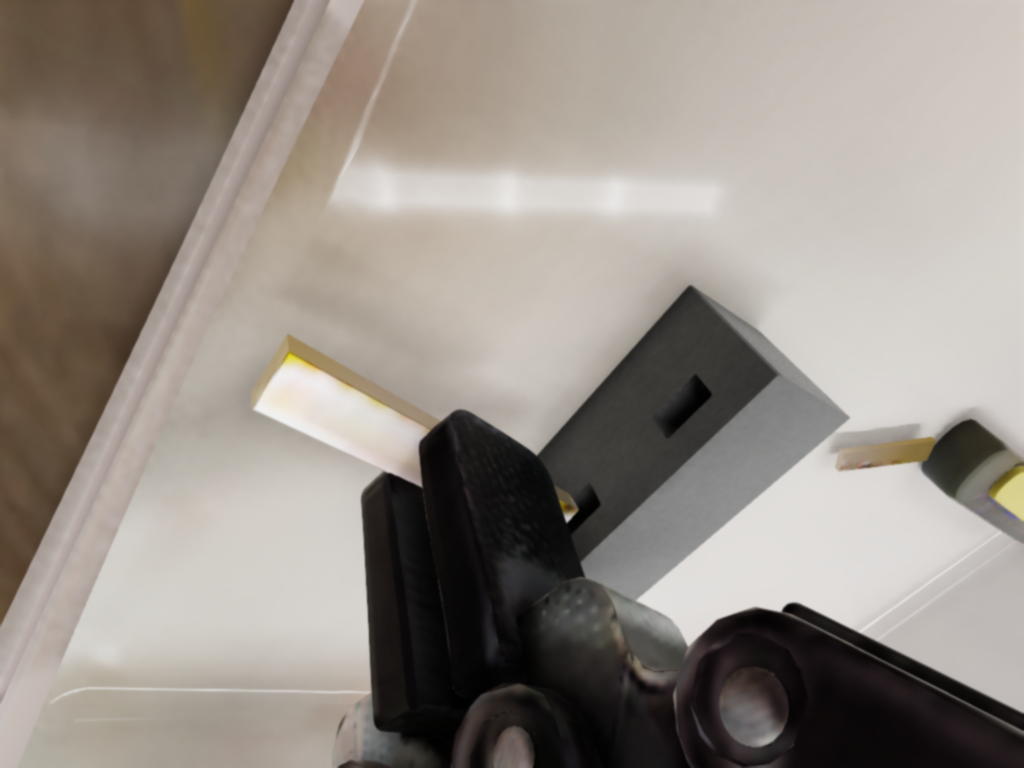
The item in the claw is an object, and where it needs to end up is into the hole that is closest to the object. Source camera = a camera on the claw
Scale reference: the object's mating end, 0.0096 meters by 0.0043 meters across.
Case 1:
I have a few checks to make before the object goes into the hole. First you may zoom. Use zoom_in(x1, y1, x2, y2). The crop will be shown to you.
zoom_in(470, 460, 630, 620)
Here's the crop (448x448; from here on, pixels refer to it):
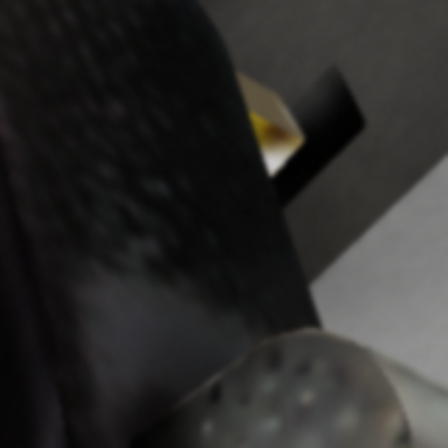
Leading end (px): (247, 171)
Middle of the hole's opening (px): (300, 144)
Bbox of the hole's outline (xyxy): [237, 61, 368, 226]
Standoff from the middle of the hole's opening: 4.5 mm
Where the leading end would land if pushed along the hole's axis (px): (296, 182)
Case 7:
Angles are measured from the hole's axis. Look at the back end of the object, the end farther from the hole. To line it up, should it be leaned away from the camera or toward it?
Away
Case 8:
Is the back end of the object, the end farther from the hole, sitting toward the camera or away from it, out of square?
Toward the camera
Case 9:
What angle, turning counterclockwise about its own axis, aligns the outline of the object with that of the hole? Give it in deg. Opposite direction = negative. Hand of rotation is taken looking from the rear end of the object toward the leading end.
-8
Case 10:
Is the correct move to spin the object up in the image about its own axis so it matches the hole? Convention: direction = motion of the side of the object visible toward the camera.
No
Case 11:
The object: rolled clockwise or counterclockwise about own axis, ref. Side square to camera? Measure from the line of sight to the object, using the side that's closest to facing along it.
Clockwise
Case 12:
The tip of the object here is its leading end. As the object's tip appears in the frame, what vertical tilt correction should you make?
Tip tilted up
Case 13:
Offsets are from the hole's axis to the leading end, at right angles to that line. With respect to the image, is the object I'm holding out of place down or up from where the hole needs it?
down
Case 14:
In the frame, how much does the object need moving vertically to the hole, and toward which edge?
2.5 mm, toward the top edge
